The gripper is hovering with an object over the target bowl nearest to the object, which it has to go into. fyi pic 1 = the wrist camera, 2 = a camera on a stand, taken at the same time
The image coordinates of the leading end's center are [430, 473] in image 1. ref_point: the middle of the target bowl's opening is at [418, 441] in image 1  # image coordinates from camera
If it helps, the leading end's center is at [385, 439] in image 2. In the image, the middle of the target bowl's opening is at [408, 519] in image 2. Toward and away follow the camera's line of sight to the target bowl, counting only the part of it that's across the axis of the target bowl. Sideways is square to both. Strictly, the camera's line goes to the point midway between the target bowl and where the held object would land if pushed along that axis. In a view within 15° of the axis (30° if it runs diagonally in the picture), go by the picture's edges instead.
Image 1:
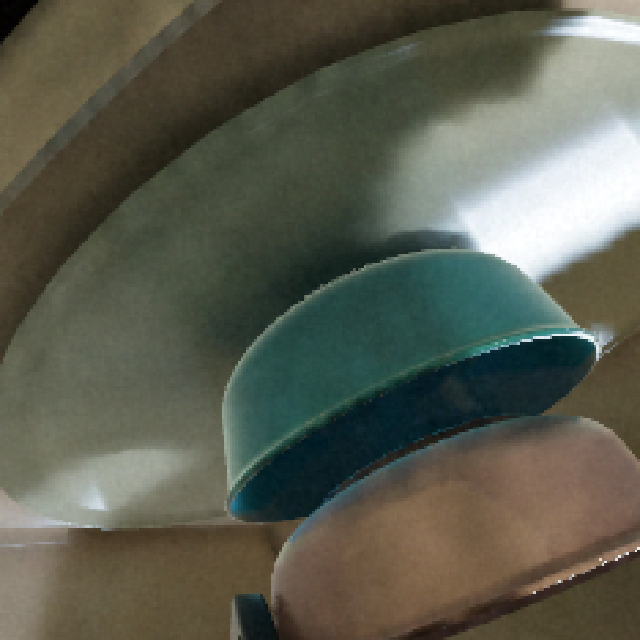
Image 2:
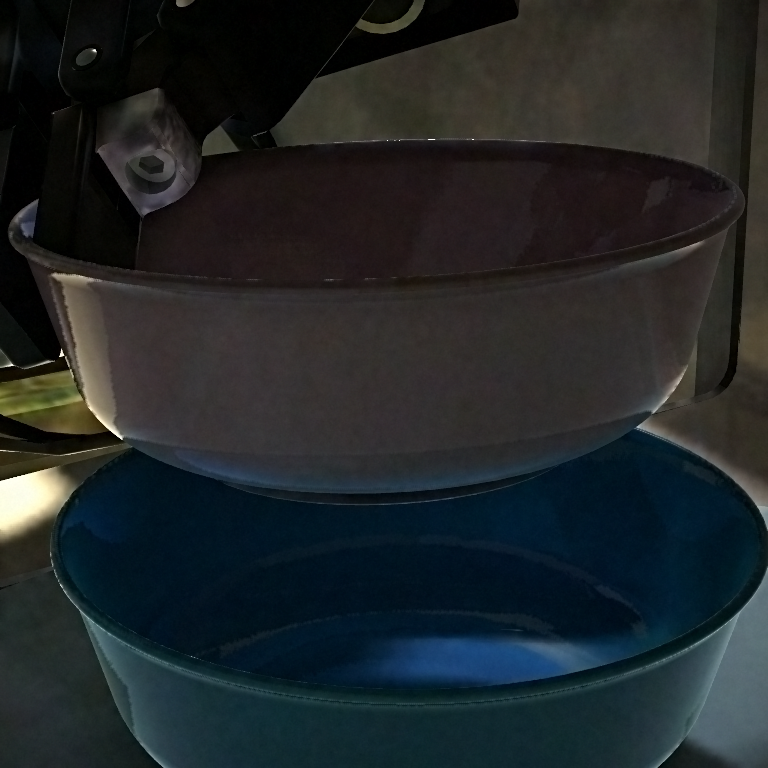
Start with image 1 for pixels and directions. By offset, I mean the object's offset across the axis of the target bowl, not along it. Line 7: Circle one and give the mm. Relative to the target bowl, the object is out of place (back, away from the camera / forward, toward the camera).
Forward, toward the camera, 8.6 mm

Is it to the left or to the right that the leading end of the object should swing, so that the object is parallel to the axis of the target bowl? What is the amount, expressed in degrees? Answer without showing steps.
Left, 1°

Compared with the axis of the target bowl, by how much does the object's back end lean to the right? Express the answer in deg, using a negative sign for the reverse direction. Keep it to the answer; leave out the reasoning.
-1

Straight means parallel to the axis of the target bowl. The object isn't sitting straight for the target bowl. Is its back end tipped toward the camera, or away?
Toward

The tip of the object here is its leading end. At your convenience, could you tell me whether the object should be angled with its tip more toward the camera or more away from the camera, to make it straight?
Toward

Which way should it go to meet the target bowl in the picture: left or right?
Right

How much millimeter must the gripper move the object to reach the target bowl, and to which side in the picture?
0.8 mm to the right

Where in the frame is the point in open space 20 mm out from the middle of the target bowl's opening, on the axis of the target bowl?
[447, 507]

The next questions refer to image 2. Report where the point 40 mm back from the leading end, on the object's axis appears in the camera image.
[375, 201]

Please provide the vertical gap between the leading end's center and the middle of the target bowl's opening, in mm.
10.9 mm

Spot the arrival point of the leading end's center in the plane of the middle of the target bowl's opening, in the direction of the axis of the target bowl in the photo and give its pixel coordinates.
[385, 500]

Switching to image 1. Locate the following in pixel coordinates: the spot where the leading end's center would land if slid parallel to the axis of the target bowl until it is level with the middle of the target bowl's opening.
[413, 436]
